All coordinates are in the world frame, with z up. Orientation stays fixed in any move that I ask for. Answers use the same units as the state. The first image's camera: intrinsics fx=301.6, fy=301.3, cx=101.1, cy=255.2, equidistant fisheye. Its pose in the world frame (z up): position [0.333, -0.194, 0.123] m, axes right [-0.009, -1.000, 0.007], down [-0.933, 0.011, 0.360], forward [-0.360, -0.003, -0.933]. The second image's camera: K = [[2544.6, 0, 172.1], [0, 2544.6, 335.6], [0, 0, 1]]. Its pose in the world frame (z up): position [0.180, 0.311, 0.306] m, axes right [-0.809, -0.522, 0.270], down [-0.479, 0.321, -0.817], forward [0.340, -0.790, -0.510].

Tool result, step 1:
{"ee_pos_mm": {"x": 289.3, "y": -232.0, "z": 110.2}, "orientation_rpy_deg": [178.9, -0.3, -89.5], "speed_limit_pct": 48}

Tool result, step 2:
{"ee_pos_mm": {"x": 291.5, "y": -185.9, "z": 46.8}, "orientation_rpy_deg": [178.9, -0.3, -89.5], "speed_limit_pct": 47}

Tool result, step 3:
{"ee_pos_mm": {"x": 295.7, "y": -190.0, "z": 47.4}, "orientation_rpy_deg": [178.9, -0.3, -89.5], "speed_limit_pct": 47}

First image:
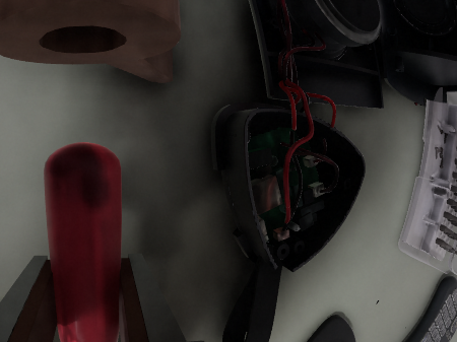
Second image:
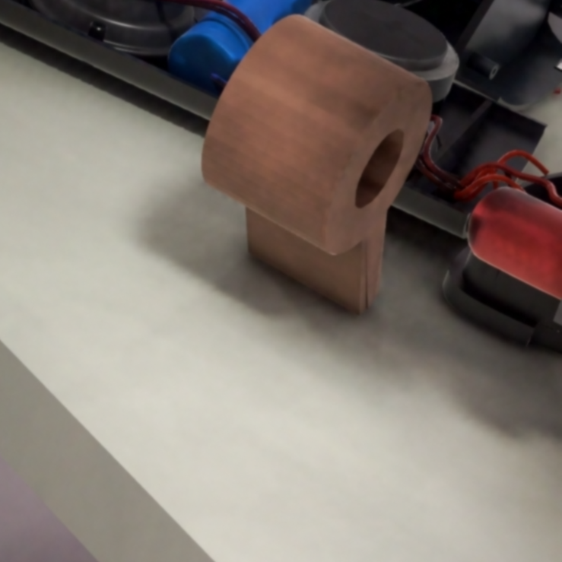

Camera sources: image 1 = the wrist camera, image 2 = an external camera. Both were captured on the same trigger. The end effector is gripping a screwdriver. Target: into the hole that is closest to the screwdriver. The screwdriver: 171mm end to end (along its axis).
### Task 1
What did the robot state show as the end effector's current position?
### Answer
{"x": 295.7, "y": -190.0, "z": 47.4}

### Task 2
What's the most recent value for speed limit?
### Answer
47%

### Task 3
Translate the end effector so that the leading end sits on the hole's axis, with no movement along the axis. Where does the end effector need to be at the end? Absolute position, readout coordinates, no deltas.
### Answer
{"x": 295.7, "y": -190.3, "z": 45.1}
